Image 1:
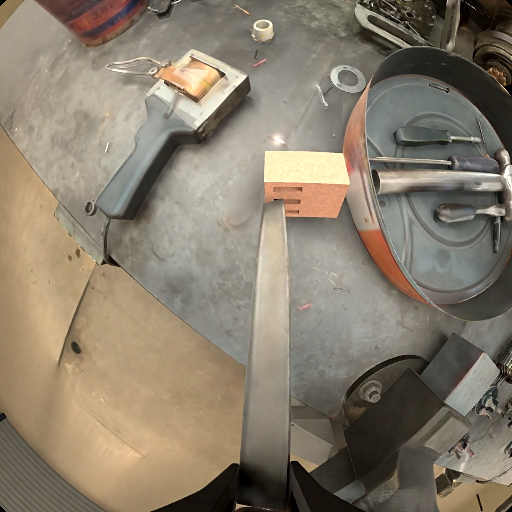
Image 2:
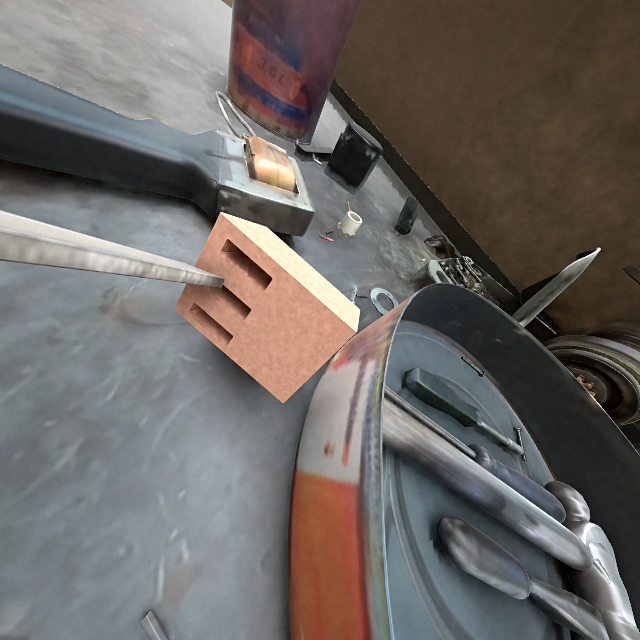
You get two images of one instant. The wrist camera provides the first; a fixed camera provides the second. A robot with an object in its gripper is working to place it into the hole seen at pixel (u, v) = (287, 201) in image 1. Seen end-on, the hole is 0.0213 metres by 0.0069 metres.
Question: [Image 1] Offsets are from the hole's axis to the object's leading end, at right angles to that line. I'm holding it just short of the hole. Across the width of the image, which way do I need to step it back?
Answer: To the right.
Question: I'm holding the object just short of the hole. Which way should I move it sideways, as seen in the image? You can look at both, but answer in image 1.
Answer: Right.
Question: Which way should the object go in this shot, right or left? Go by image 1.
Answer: It should go right.
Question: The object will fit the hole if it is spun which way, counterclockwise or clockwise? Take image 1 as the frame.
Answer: clockwise
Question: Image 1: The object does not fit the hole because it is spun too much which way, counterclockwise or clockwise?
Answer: counterclockwise
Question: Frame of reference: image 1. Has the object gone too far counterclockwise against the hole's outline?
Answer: Yes
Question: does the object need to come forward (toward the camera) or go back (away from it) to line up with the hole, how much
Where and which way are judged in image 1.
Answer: back, 2.4 mm
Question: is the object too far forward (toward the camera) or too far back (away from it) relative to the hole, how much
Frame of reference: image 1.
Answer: too far forward, 2.4 mm
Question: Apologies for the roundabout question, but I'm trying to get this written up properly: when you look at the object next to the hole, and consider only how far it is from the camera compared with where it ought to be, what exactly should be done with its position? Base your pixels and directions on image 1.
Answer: Move it farther from the camera
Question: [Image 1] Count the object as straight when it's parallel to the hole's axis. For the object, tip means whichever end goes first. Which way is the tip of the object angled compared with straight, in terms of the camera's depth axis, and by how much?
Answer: Away from the camera, 15°
